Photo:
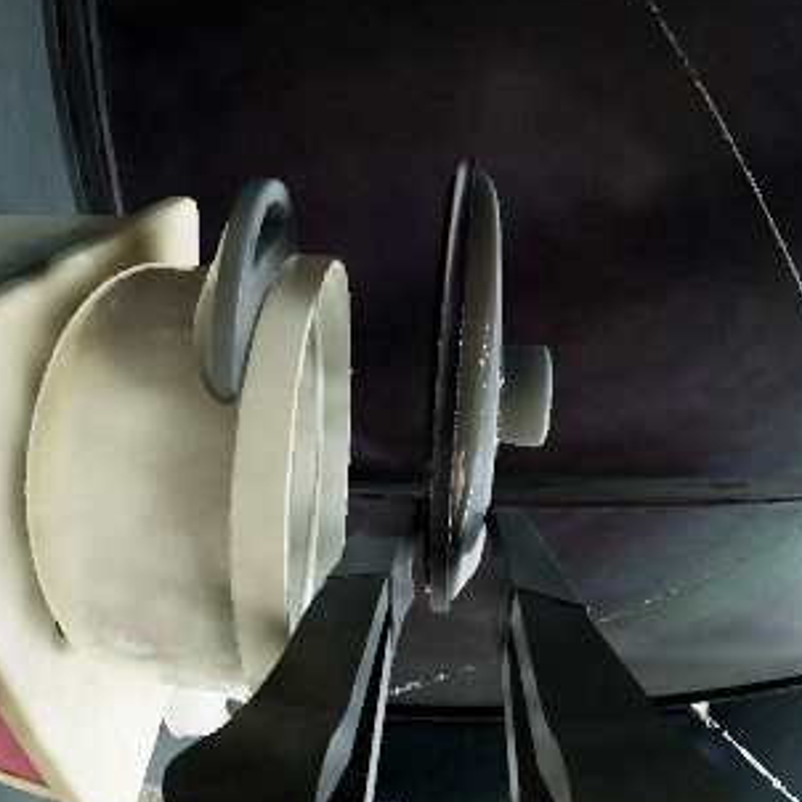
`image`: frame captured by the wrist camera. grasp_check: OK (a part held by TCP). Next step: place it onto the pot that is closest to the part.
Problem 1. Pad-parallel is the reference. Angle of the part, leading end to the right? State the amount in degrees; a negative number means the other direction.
-89

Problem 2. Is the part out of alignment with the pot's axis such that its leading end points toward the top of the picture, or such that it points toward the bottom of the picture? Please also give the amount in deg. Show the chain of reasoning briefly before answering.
Leading end at (441, 382)
20 mm back along its center line: (515, 387)
If it were straight, that would be at (514, 386)
The difference has a component of 0.9 px toward the bottom of the picture
At about 3.67 px/mm, that's 0.9 / 3.67 = 0.2 mm
Its tail end leans asin(0.2 / 20) = 1° that way, so its leading end points toward the top of the picture
=> Up, 1°

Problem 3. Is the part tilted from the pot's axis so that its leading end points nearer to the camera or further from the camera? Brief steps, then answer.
If it were straight, the part would be seen about 93° from end-on
It's seen about 88° from end-on
Its tail end leans 93 - 88 = 5° nearer to the camera, so its leading end points further from the camera
=> Further

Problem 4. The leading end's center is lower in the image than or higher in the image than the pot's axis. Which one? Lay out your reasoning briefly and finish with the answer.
Leading end at (441, 382), pot at (328, 489)
Gap along the axis ≈ 27.6 mm
Pushed straight on, it lands at (338, 376)
Its miss has a component of 113.3 px toward the top of the picture
Scale that way ≈ 3.84 px/mm
Offset = 113.3 / 3.84 = 29.5 mm
=> Higher

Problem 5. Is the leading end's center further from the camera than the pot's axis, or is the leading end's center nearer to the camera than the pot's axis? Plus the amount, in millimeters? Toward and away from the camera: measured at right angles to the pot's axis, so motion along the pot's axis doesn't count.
Can't tell exactly from this view: somewhere between 4.0 mm nearer and 16.0 mm further. I'd look again from closer, or from another side.
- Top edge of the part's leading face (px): (454, 189)
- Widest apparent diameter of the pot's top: 468 px
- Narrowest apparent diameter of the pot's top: 60 px
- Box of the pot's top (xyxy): [286, 254, 351, 721]
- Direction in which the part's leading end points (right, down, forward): [-1.00, -0.06, -0.04]
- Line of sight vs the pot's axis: 83°
